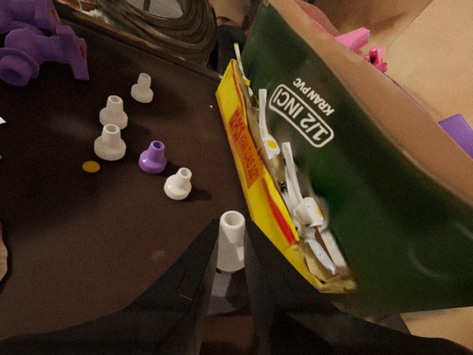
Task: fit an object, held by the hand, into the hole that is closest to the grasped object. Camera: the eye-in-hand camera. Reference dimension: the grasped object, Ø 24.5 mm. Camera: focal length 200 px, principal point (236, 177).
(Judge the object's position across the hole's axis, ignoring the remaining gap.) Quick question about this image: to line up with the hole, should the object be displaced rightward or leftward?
It should be displaced leftward.

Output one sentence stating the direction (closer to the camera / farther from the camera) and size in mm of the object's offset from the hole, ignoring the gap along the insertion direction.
The object is 8.9 mm closer to the camera.

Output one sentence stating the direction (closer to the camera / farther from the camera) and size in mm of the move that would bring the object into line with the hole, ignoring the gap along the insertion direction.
Move it 8.9 mm farther from the camera.
